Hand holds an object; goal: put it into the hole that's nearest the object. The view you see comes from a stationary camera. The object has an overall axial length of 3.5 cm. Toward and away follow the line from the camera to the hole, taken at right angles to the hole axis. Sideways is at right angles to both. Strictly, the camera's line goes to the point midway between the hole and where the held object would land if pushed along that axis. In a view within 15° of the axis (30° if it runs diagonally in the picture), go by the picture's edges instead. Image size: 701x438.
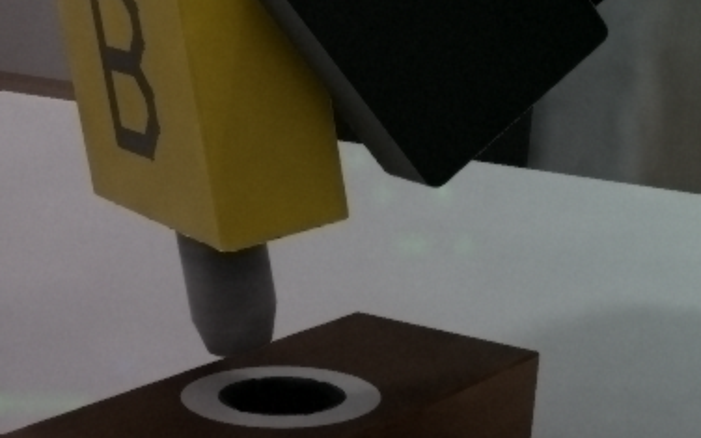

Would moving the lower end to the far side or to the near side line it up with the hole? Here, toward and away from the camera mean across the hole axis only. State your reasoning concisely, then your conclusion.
Lower end at [241, 347], hole at [283, 395]
Gap along the axis ≈ 3.0 mm
Pushed straight in, it lands at [237, 385]
Its miss has a component of 9.6 px to the far side
Scale that way ≈ 4.35 px/mm
Offset = 9.6 / 4.35 = 2.2 mm
Final answer: near side
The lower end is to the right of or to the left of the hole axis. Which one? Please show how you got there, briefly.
Lower end at [241, 347], hole at [283, 395]
Gap along the axis ≈ 3.0 mm
Pushed straight in, it lands at [237, 385]
Its miss has a component of 46.1 px left
Scale that way ≈ 14.31 px/mm
Offset = 46.1 / 14.31 = 3.2 mm
Final answer: left
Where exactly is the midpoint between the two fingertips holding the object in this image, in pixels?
[248, 67]
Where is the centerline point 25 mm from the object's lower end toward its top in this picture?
[183, 22]
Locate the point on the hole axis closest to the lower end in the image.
[286, 357]
